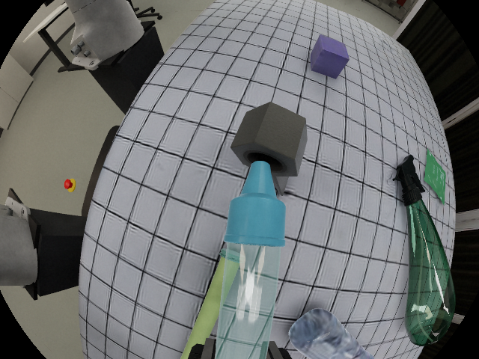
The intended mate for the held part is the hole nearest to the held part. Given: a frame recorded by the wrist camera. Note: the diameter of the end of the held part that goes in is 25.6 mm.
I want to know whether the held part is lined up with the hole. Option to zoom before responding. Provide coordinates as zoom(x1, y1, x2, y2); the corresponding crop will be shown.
zoom(100, 70, 340, 310)
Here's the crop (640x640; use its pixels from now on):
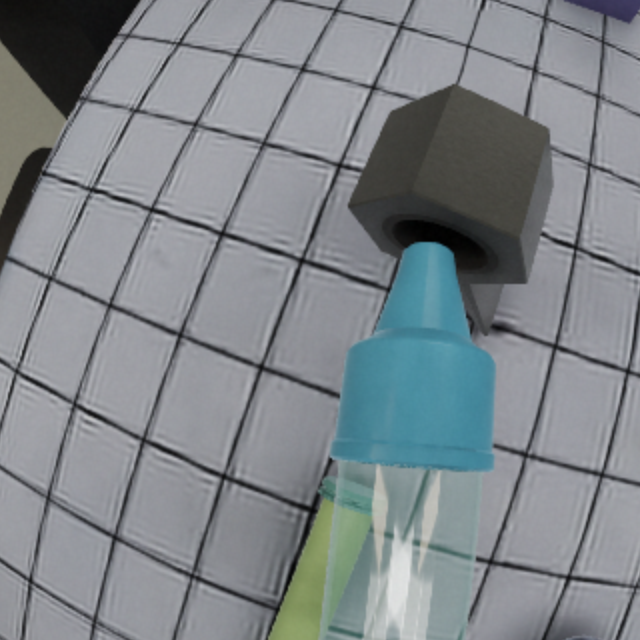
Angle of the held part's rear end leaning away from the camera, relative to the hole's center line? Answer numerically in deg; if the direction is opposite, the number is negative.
-7
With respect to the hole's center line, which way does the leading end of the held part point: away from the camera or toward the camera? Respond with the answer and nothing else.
Away
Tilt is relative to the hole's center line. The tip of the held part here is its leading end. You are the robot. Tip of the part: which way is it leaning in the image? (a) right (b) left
b
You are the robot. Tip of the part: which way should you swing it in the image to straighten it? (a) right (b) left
a
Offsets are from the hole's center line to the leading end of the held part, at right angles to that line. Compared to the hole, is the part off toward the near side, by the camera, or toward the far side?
Toward the near side, 17.5 mm.
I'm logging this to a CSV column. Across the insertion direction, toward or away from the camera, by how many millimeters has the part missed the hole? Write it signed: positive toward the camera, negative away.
17.5
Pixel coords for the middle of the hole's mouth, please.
[439, 246]
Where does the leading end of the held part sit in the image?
[428, 251]
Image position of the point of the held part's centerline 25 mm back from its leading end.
[420, 358]
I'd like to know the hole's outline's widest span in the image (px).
102 px
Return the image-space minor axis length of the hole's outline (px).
38 px
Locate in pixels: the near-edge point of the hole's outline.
[446, 227]
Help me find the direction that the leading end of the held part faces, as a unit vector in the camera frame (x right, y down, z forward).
[0.11, -0.93, 0.36]
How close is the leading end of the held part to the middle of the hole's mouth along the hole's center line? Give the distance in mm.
9.0 mm
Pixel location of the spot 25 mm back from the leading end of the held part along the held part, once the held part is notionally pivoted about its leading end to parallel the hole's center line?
[390, 353]
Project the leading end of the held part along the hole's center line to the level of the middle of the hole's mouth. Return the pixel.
[441, 217]
